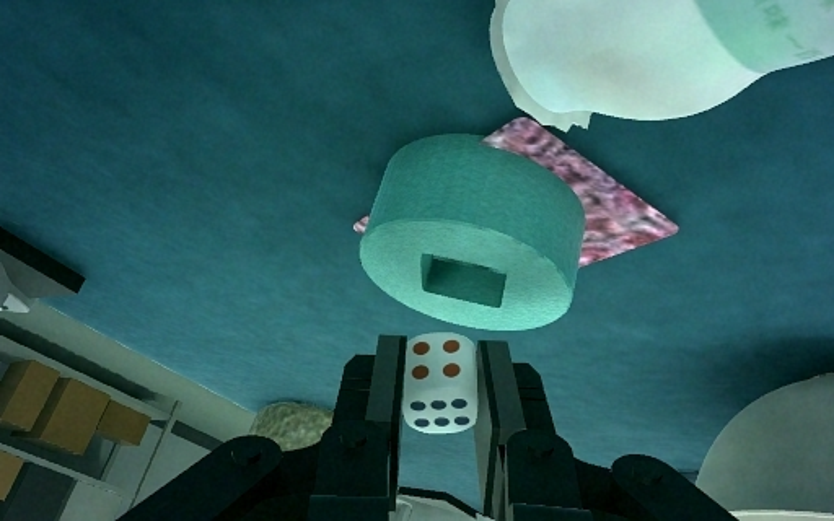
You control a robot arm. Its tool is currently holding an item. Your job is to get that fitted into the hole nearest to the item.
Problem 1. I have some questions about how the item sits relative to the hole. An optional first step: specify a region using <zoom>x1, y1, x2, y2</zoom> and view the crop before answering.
<zoom>330, 160, 580, 410</zoom>
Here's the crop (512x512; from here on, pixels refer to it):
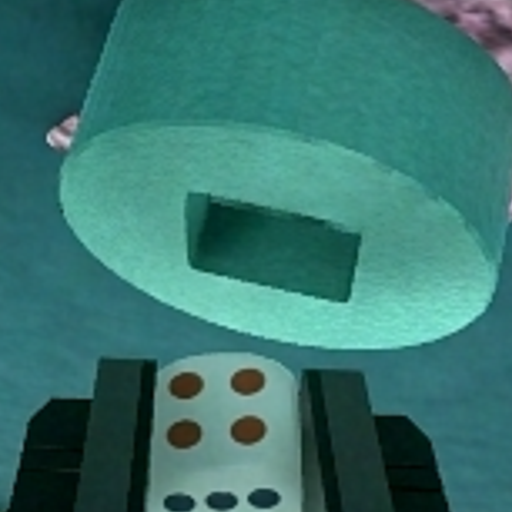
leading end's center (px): x=228, y=396
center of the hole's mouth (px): x=270, y=249
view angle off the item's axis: 50°
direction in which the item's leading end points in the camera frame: [0.06, -0.68, 0.73]
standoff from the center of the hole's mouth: 22 mm
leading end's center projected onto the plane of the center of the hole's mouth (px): x=269, y=240
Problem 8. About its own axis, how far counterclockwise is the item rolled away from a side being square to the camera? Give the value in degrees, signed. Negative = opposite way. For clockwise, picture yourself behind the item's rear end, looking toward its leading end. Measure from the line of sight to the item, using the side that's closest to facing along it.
8
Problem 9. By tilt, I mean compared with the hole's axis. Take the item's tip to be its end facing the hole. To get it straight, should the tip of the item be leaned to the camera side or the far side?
Lean it 20° to the camera side.
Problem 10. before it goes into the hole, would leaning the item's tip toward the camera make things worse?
no
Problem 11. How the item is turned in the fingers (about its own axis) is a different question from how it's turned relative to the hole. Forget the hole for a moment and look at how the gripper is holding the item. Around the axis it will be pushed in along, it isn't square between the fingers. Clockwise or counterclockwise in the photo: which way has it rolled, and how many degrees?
counterclockwise, 10 degrees
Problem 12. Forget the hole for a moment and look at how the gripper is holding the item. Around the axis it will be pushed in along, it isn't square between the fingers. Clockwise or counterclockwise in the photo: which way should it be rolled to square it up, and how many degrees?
clockwise, 10 degrees
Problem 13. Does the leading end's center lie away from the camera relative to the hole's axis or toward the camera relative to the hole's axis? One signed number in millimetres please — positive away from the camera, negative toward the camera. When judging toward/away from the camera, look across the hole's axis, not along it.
-2
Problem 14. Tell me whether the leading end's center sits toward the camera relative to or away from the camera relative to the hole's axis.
toward
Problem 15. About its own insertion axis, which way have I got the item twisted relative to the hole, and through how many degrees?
Counterclockwise, through 9 degrees.
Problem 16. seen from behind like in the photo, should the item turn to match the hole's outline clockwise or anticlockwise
clockwise
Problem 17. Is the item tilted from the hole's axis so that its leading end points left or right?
left
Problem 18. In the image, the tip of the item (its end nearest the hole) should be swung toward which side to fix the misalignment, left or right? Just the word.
right
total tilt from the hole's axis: 22°
